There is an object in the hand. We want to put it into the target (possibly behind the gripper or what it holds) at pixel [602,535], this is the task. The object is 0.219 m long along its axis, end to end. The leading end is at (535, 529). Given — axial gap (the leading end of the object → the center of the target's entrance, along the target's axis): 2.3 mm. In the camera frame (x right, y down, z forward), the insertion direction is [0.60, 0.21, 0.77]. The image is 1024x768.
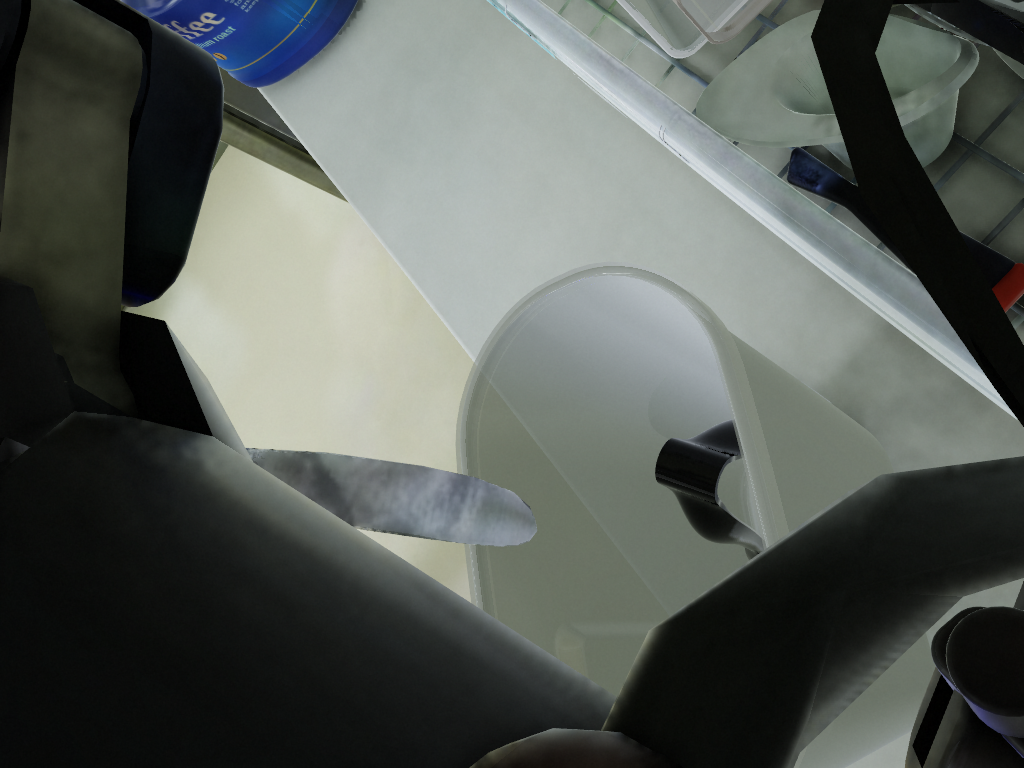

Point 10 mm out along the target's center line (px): (583, 532)
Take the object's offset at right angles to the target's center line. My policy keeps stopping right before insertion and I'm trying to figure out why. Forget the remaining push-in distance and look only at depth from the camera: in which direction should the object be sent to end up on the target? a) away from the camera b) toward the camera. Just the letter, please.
b
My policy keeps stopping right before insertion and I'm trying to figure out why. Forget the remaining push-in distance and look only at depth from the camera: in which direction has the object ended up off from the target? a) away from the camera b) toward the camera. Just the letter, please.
a
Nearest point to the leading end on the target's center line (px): (598, 535)
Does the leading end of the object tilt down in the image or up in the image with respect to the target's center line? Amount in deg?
0 deg
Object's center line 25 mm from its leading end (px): (477, 520)
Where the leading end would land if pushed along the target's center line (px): (539, 530)
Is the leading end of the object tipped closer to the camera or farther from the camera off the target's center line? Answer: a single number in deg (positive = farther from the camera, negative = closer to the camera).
-5
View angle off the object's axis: 41 deg
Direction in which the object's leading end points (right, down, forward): [0.66, 0.21, 0.72]
